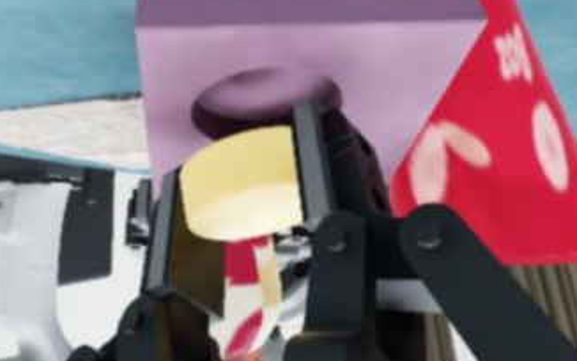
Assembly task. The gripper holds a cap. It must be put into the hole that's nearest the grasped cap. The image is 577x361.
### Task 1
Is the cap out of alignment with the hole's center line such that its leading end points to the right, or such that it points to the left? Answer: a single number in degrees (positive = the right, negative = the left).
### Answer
-7.5
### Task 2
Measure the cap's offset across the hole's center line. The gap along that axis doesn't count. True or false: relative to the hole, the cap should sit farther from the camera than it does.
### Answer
False
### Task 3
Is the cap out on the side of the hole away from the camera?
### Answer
Yes
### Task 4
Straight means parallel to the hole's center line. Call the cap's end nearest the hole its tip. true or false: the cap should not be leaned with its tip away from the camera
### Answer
false
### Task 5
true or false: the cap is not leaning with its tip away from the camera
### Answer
true
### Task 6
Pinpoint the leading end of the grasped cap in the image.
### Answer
[248, 156]
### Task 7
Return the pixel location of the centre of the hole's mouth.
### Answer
[266, 110]
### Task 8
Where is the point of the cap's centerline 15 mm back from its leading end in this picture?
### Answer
[261, 209]
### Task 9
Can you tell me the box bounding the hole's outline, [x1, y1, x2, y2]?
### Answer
[190, 67, 342, 147]
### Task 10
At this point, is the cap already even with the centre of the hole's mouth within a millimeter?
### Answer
no
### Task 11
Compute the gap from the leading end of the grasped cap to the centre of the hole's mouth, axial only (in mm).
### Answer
12.4 mm
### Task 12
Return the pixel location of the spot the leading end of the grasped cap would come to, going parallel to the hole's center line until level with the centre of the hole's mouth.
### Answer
[244, 117]
